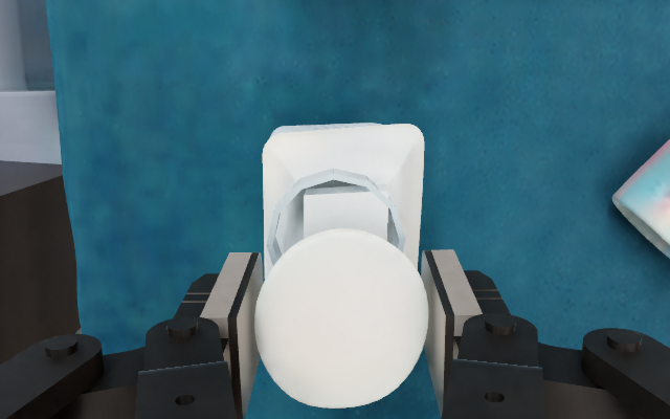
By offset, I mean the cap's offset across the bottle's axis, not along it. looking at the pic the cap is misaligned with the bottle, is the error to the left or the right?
to the right
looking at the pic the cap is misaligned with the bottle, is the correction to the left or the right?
to the left
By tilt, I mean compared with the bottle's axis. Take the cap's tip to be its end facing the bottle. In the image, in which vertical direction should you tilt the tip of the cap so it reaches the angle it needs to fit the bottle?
Up
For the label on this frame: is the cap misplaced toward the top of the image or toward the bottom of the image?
Bottom
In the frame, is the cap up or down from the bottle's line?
It's down from the line in the frame.
